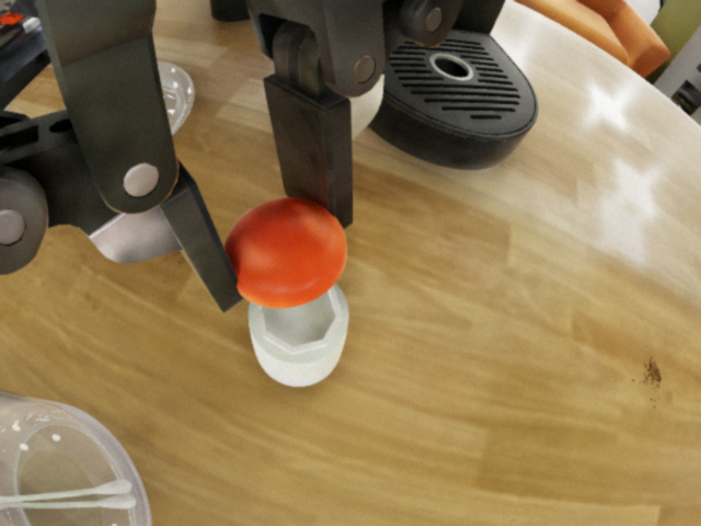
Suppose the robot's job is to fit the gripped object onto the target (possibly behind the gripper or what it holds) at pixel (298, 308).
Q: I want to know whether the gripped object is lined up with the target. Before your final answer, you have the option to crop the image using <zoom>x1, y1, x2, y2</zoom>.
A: <zoom>170, 160, 420, 410</zoom>
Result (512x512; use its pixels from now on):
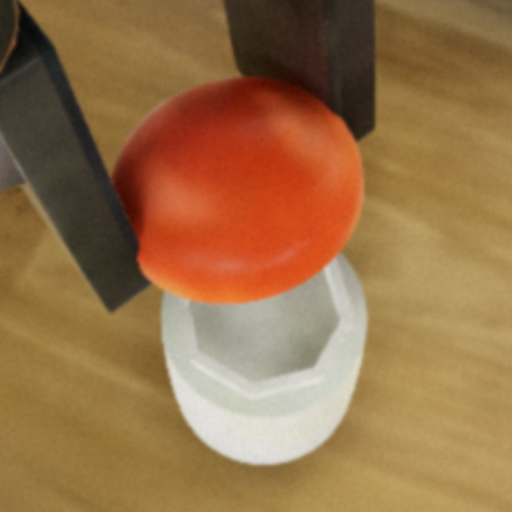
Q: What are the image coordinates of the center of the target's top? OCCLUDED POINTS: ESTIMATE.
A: (264, 305)
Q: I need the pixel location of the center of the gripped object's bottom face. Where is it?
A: (237, 194)
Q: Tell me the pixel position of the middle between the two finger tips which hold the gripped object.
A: (202, 168)
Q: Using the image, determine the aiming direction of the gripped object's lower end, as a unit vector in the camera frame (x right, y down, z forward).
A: [0.02, 0.58, 0.81]
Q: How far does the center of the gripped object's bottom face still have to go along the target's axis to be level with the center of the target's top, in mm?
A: 15 mm
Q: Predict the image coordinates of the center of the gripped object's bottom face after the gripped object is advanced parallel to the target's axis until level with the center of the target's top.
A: (240, 242)
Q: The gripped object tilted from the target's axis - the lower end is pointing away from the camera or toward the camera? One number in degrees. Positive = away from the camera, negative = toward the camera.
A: -12
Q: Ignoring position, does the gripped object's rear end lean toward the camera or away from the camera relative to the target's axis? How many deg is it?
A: Away, 12°
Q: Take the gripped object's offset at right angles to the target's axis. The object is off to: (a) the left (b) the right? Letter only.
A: a
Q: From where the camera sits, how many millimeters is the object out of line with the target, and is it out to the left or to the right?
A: 3 mm, to the left
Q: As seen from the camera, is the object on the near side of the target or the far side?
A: far
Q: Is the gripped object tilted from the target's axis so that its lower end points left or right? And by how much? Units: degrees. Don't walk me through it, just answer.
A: Right, 8°
